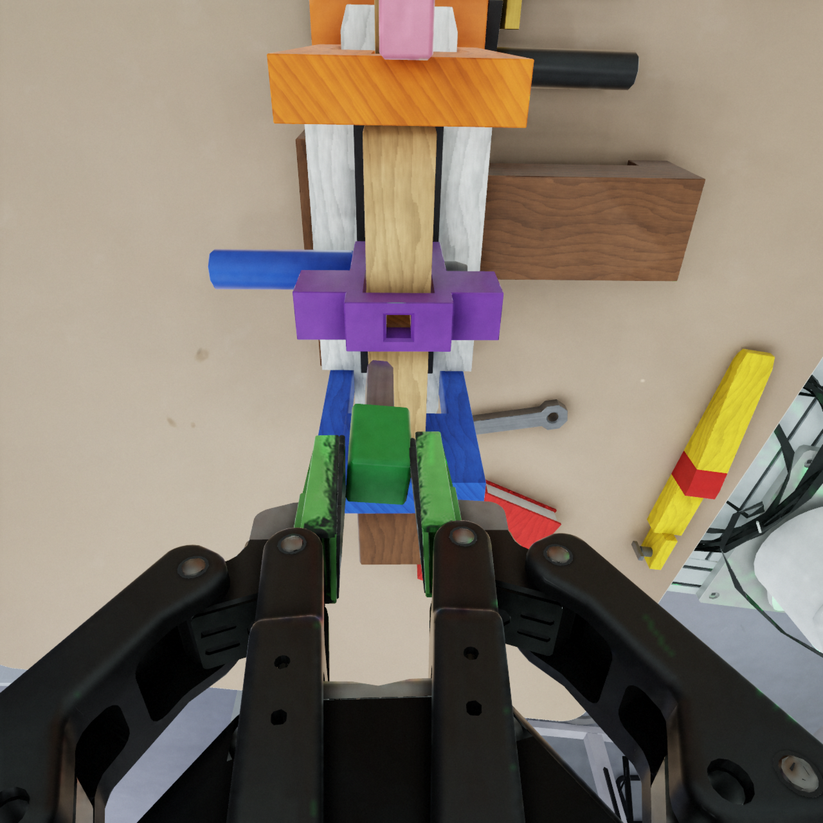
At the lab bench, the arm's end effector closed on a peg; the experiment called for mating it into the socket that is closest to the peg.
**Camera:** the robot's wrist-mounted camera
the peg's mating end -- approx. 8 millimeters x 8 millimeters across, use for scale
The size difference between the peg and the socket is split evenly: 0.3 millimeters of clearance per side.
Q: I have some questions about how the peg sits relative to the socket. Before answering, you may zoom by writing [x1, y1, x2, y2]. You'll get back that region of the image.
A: [290, 270, 450, 430]
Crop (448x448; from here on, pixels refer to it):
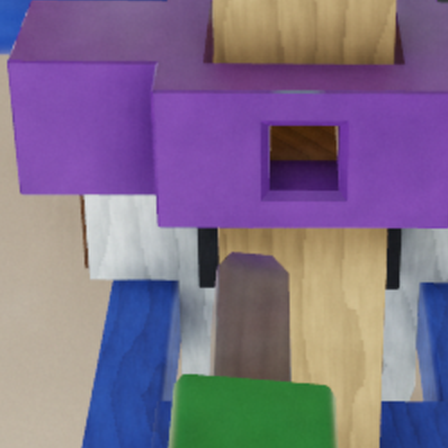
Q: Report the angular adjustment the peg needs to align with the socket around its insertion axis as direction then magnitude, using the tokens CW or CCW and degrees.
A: CCW 6.5
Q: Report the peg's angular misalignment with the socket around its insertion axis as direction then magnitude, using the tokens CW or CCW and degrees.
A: CW 6.5
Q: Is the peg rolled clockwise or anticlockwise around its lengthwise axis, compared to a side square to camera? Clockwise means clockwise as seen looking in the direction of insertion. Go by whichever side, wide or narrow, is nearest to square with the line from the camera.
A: Clockwise
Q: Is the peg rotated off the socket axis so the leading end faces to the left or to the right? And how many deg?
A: 0.9 degrees left
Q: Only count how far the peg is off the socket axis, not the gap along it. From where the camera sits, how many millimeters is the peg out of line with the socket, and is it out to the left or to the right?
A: 6 mm, to the left
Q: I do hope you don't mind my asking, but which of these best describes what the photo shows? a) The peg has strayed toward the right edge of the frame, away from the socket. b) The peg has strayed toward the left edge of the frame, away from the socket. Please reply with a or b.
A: b
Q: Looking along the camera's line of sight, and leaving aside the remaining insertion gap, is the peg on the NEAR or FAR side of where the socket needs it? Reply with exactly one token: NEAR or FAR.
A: FAR
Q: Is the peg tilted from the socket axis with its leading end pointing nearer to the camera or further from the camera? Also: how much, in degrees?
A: 6.6 degrees nearer
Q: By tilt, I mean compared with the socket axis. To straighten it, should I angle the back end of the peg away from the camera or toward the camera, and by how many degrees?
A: Toward the camera, 6.6 degrees
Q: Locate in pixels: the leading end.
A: (250, 270)
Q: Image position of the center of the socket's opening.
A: (304, 161)
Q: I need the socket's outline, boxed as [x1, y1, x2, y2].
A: [265, 125, 344, 196]
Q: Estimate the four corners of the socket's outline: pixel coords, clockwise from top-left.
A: (265, 125), (344, 125), (342, 196), (265, 196)
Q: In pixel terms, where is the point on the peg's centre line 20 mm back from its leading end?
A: (249, 380)
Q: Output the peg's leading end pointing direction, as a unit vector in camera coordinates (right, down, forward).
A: [-0.04, -0.64, 0.77]
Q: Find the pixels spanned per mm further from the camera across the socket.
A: 7.6
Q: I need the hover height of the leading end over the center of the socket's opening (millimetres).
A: 14
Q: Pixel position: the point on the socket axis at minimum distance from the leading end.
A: (305, 215)
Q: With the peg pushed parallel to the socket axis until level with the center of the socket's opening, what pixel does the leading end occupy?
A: (252, 214)
